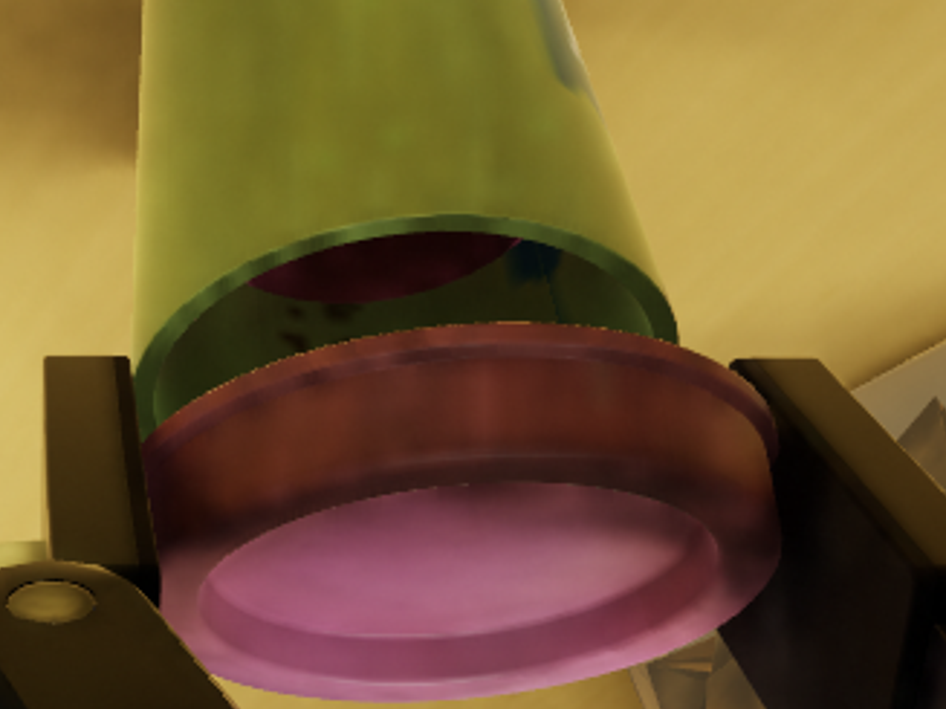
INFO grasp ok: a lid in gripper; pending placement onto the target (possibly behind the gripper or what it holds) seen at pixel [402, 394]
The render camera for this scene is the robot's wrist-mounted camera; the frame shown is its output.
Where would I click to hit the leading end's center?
(442, 482)

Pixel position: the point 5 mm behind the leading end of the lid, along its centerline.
(449, 542)

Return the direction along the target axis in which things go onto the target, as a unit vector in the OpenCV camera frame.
[-0.04, -0.82, 0.57]

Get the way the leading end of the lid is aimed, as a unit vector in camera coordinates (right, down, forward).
[-0.03, -0.89, 0.46]

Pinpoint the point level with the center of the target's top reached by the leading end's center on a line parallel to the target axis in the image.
(419, 344)

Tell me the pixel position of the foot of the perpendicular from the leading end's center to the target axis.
(423, 529)

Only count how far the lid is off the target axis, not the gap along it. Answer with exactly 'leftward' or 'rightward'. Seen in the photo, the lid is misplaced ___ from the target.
rightward

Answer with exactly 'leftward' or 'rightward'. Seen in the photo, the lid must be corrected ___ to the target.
leftward

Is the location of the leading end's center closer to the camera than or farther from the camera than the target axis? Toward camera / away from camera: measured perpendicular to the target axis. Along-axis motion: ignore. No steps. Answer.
closer

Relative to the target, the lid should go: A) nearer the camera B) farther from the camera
B

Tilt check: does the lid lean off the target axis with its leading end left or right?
right

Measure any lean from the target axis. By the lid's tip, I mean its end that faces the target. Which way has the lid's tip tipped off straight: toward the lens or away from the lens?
Toward the lens, by 8°.

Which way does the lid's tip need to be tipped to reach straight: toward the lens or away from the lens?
Away from the lens, by 8°.
